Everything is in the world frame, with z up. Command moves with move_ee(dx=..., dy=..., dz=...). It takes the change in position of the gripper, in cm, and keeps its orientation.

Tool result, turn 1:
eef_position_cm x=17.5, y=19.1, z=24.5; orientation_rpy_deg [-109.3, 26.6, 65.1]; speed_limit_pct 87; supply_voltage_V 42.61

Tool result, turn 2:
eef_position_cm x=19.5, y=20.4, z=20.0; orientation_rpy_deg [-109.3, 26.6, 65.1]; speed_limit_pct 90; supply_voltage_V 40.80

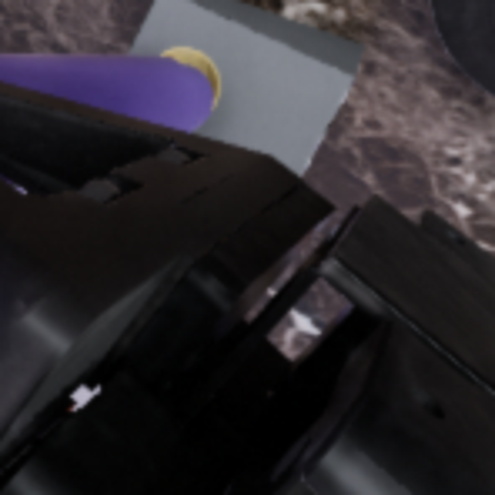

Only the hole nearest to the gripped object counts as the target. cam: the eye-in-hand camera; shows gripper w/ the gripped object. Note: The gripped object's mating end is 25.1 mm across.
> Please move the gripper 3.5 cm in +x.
move_ee(dx=3.5, dy=0.0, dz=0.0)
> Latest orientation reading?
[-109.3, 26.6, 65.1]
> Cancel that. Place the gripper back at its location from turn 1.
move_ee(dx=-2.0, dy=-1.3, dz=4.5)
